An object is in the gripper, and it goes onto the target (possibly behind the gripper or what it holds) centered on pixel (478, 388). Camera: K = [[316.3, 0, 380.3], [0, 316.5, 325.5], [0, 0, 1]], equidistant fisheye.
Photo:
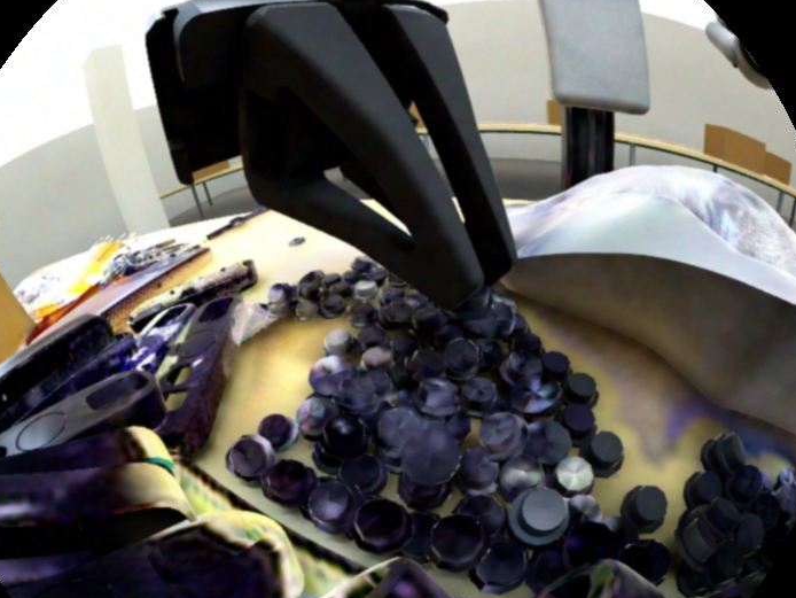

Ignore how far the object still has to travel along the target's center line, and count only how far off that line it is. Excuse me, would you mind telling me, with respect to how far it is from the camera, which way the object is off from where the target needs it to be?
Too far from the camera
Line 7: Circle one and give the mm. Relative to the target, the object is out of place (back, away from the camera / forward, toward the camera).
Back, away from the camera, 9 mm
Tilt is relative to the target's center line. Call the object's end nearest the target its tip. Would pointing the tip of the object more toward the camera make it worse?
No
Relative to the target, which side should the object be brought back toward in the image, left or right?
Right
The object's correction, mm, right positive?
4 mm
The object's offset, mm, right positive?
-4 mm
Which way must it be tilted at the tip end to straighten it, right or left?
right
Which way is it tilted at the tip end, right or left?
left
